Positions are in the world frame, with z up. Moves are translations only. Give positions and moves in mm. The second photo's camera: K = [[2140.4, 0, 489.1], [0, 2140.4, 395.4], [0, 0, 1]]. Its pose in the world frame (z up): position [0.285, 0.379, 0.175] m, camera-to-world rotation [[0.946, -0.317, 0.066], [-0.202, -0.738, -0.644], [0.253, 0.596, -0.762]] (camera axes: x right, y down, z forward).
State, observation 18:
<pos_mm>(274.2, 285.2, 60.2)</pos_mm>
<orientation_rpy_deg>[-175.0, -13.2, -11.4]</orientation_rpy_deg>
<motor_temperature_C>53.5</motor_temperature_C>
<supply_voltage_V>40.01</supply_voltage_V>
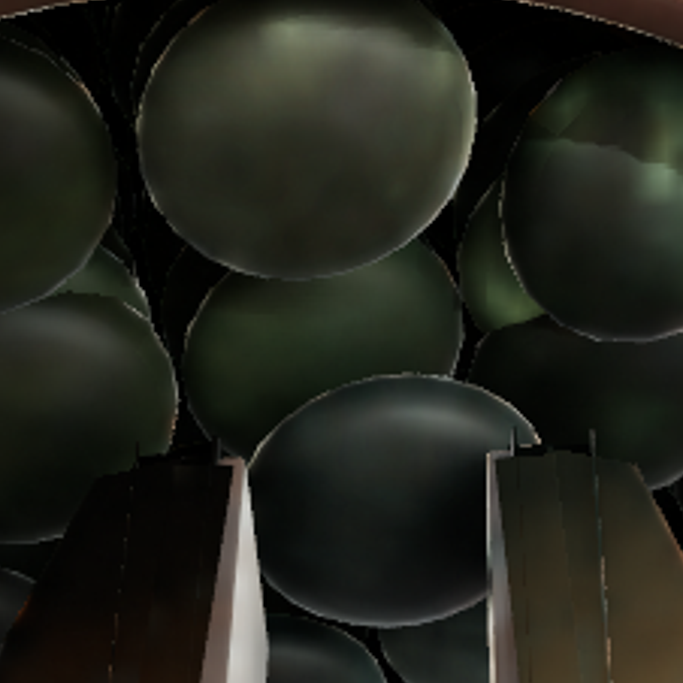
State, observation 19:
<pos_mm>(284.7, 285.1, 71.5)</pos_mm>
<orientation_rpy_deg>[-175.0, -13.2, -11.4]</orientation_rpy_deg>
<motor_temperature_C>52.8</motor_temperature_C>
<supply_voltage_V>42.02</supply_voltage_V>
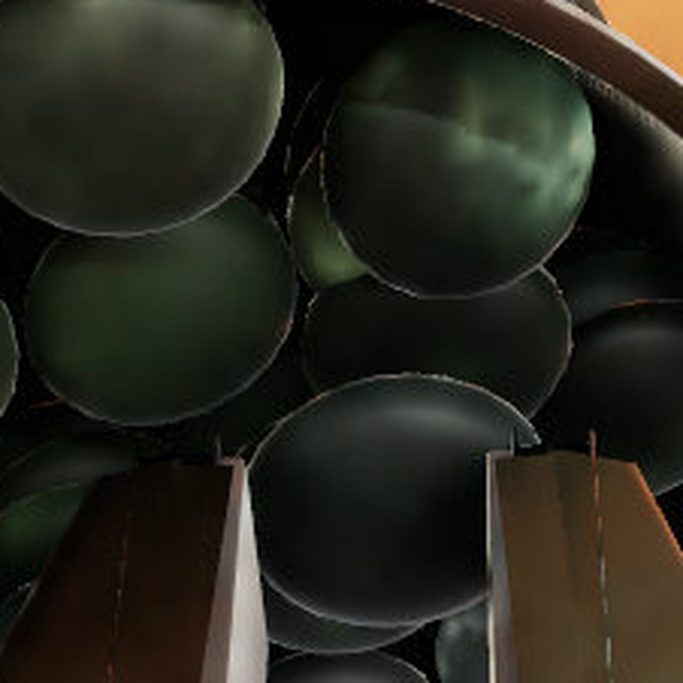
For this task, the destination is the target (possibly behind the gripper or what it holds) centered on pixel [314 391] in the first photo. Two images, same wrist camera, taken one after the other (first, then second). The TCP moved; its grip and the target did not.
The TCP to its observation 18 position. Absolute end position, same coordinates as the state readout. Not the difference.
(274.2, 285.2, 60.2)
